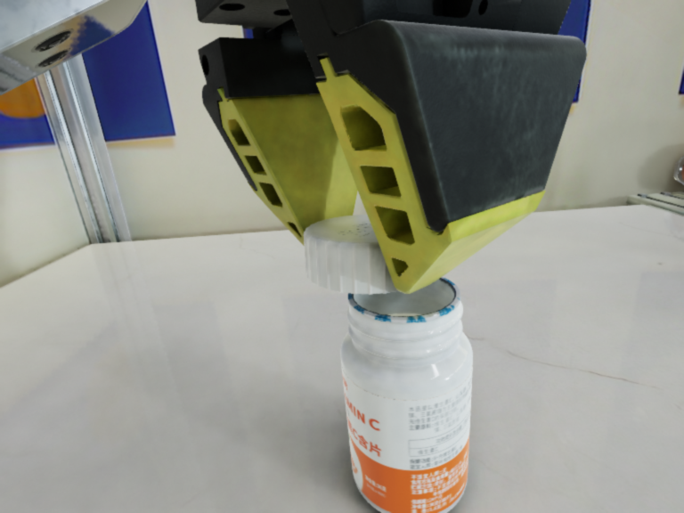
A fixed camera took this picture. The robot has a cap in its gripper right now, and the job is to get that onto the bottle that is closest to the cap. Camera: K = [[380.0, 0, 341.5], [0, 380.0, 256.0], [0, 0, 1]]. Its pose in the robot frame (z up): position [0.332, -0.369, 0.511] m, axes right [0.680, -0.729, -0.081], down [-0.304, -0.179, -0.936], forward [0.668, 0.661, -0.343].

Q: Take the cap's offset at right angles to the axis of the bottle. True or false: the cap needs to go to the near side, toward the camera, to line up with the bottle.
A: True

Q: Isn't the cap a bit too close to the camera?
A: No

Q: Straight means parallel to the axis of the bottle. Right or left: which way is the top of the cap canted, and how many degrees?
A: Right, 2.1 degrees

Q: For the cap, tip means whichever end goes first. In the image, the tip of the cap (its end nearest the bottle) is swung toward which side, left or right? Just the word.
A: left

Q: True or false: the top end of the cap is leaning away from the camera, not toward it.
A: True

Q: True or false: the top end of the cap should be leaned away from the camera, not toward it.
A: False

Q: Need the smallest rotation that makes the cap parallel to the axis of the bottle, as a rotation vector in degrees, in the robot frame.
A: [0, -3, 0]

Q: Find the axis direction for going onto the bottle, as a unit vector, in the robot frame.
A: [0.00, 0.00, -1.00]

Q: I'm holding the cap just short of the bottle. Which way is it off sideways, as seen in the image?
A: Left.

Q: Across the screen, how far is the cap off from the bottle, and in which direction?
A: 11.1 mm to the left

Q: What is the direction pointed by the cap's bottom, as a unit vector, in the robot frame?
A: [-0.06, 0.00, -1.00]

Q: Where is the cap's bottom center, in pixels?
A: (367, 270)

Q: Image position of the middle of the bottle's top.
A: (402, 291)

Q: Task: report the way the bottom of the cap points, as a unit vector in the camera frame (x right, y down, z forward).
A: [0.04, 0.95, 0.30]

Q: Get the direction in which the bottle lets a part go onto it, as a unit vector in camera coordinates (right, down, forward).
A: [0.08, 0.94, 0.34]

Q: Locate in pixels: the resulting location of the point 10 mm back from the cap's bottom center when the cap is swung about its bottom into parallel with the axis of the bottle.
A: (366, 242)

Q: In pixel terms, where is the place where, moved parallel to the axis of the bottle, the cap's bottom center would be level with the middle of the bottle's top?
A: (368, 281)
